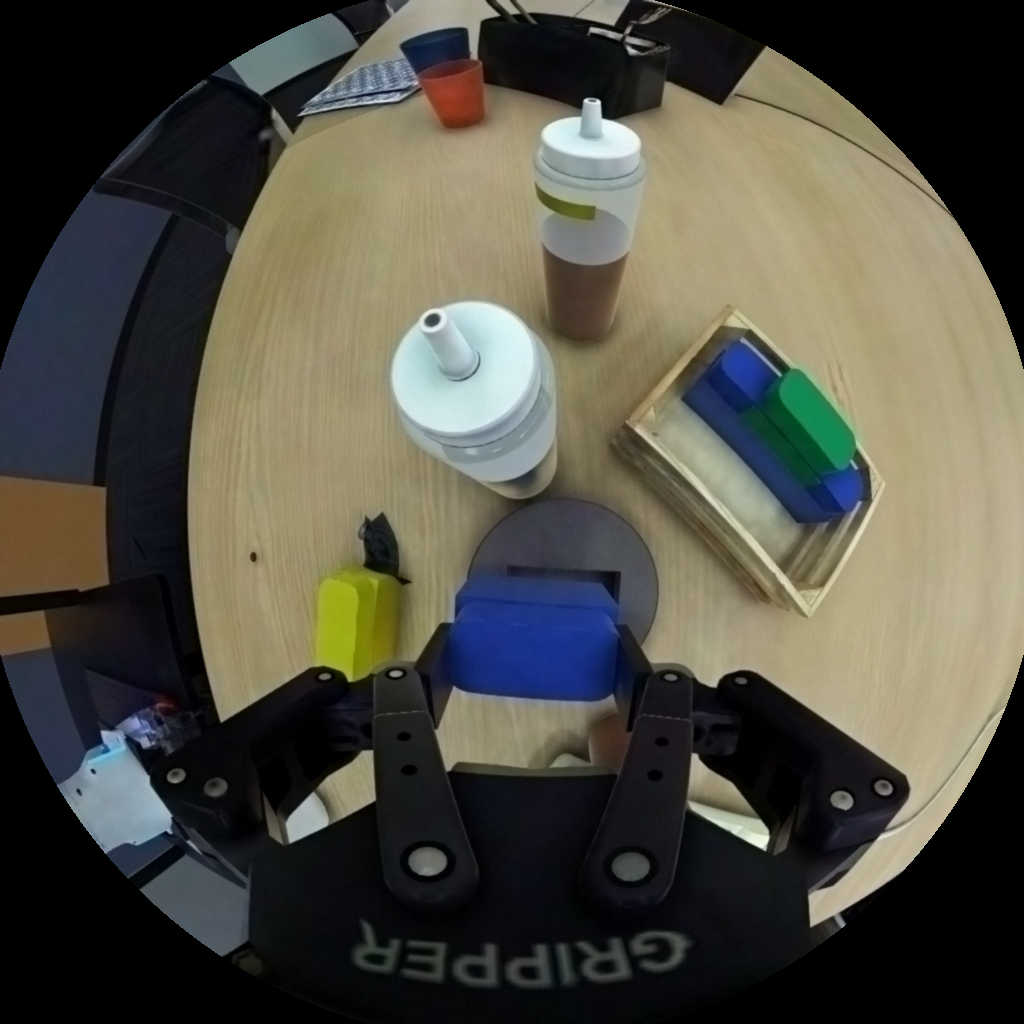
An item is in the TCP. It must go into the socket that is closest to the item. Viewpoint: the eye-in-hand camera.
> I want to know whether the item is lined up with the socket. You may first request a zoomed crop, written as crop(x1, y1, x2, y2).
crop(400, 420, 710, 730)
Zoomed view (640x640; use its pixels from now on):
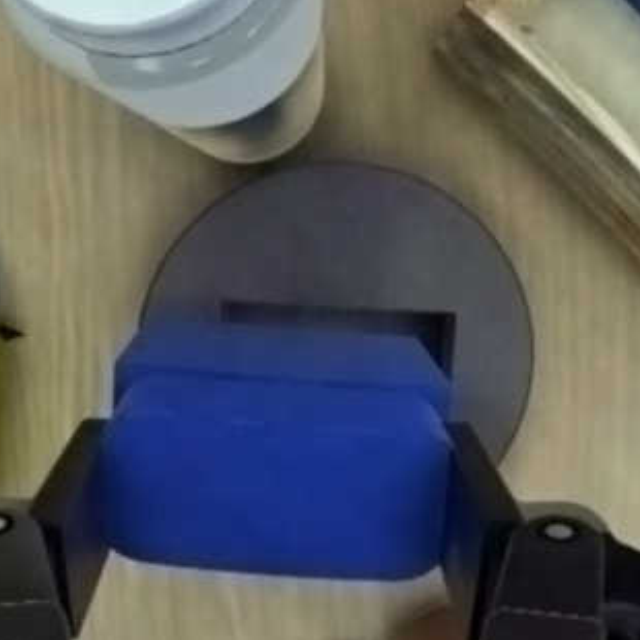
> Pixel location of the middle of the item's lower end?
(277, 391)
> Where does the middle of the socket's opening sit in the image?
(335, 365)
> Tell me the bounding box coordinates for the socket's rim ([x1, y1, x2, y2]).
[215, 299, 456, 428]
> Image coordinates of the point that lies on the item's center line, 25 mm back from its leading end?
(277, 430)
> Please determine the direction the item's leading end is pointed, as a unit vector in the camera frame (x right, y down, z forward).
[0.06, -0.06, 1.00]
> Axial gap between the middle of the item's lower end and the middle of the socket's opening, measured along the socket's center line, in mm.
Unclear when looking along the axis: roughly 28 to 49 mm. A side view would settle it.
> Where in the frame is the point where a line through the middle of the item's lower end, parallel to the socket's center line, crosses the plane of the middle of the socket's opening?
(284, 366)
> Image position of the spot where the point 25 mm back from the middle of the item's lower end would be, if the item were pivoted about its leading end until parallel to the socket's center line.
(269, 418)
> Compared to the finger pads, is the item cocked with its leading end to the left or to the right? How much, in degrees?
0°
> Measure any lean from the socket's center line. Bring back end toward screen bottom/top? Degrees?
Toward screen top, 5°
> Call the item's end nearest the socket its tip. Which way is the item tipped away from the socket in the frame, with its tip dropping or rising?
rising
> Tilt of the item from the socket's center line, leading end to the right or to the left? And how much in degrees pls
4° left
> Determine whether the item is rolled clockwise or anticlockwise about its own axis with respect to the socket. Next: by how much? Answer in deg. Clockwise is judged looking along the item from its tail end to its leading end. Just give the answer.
1° clockwise
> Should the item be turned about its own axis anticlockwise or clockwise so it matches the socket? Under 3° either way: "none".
none
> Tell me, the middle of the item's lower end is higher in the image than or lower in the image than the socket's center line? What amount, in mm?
0 mm
